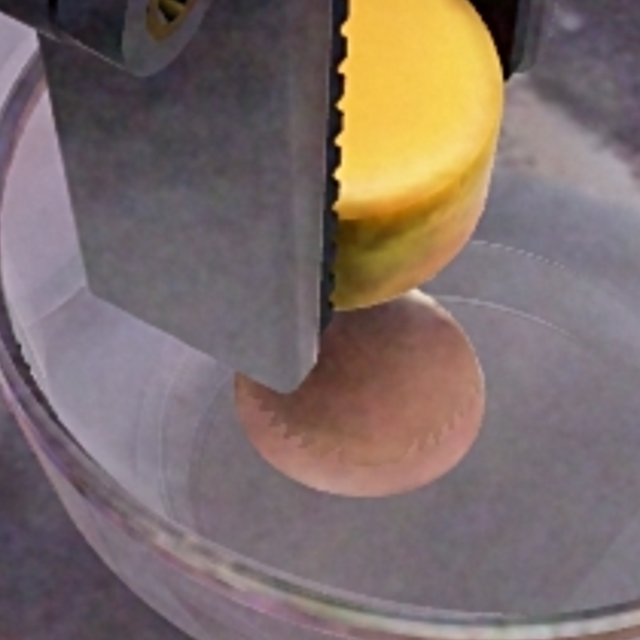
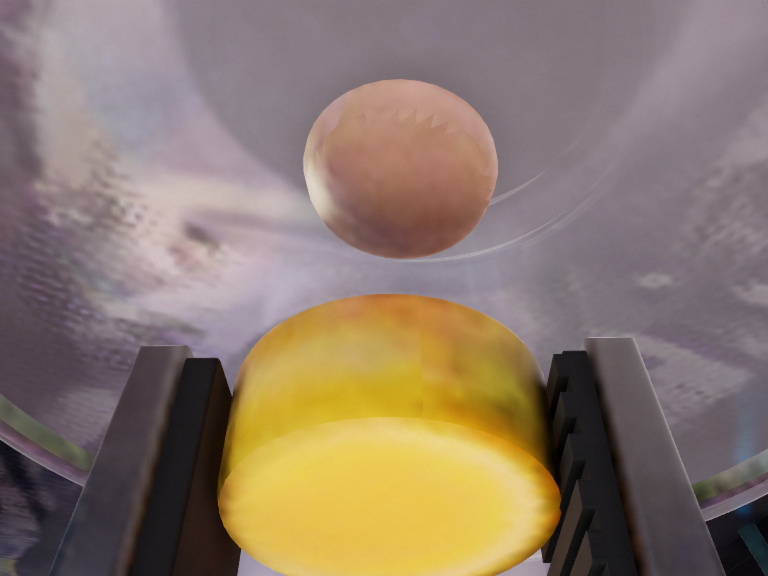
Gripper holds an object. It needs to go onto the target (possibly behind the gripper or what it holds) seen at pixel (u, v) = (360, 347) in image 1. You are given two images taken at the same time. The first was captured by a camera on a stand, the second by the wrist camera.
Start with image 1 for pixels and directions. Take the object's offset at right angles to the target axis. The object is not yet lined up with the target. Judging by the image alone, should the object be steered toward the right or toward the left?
Toward the right
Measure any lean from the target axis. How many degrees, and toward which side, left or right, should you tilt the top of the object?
5 degrees, left
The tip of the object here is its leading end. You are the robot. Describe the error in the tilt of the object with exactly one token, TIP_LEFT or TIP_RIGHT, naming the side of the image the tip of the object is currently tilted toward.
TIP_LEFT
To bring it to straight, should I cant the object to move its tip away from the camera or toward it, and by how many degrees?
Tip toward the camera, 4°
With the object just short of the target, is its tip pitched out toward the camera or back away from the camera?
Back away from the camera
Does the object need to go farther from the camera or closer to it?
Closer to the camera, by 3.5 mm.
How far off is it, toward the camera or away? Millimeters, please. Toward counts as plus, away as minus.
-3.5 mm
